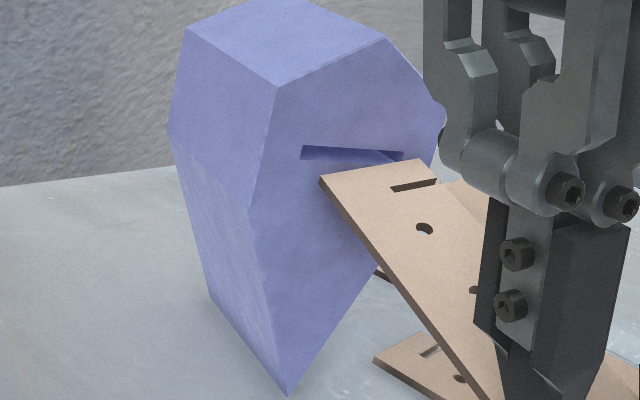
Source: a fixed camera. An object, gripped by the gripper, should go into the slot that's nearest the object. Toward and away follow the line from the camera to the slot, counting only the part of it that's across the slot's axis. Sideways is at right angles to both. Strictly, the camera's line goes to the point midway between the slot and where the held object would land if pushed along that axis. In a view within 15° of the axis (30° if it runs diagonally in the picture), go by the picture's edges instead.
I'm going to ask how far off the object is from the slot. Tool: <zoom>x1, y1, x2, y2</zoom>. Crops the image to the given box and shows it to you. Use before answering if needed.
<zoom>230, 80, 530, 380</zoom>
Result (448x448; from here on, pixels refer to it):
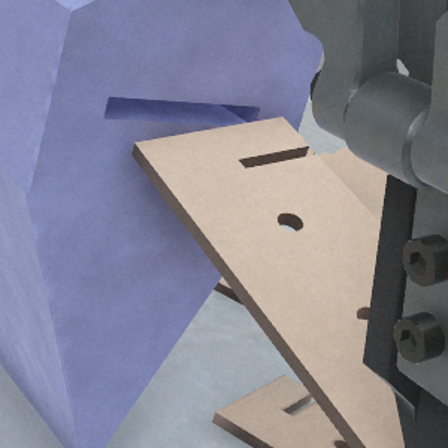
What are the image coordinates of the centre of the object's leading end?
[209, 135]
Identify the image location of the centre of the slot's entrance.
[185, 112]
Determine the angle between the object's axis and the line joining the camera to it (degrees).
52°
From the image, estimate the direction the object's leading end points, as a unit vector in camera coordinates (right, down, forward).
[-0.46, -0.63, 0.63]
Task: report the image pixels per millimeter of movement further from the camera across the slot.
4.0
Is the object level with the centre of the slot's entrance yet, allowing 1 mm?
Yes
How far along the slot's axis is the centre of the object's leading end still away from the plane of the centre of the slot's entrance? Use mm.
1.0 mm
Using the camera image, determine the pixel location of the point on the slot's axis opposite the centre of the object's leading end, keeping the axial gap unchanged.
[187, 114]
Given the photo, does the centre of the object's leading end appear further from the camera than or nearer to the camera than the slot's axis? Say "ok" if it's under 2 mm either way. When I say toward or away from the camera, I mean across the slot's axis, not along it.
Further
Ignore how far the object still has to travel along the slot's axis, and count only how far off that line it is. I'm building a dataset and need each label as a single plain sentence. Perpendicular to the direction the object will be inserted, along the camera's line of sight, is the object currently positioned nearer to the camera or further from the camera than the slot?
It is positioned further from the camera.
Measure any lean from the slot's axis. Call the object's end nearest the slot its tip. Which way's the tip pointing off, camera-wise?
Toward the camera.
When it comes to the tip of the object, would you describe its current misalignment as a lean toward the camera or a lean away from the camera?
Toward
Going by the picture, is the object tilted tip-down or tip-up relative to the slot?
tip-up
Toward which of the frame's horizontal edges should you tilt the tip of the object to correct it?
Toward the bottom edge
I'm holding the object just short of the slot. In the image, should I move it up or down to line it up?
up
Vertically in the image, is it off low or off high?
Low
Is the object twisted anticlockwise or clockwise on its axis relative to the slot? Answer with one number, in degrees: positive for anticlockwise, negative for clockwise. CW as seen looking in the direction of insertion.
12
